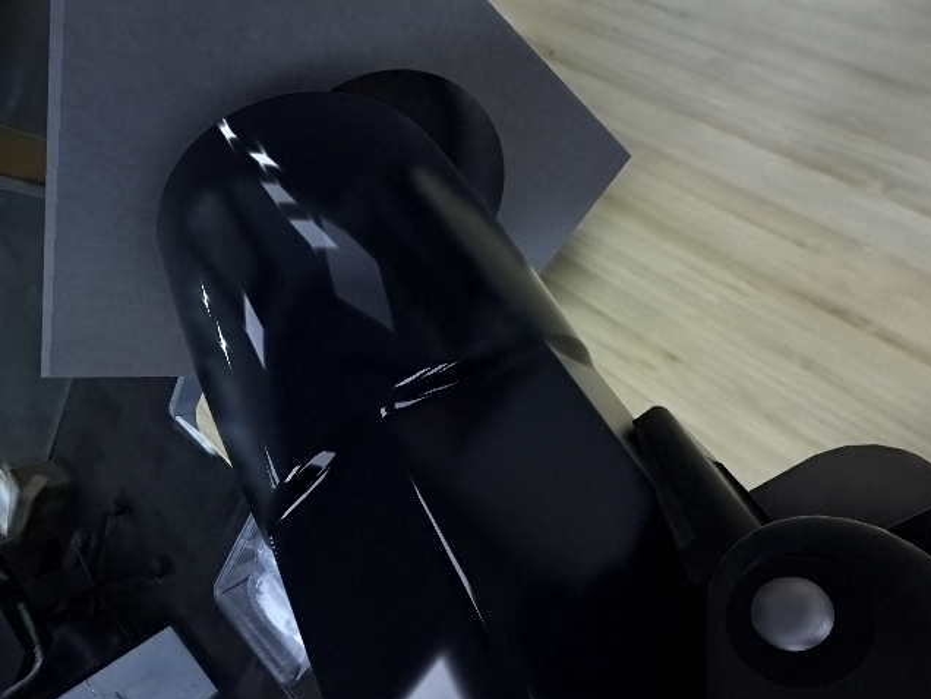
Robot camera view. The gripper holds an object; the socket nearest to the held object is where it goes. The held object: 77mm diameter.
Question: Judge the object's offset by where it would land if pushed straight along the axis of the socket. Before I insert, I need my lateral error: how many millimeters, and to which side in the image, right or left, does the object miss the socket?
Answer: 21 mm, left

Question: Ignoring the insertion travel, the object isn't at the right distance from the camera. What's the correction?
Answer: Move it farther from the camera.

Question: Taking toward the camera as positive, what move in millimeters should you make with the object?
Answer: -12 mm

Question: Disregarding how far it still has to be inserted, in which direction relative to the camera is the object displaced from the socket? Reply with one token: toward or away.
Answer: toward
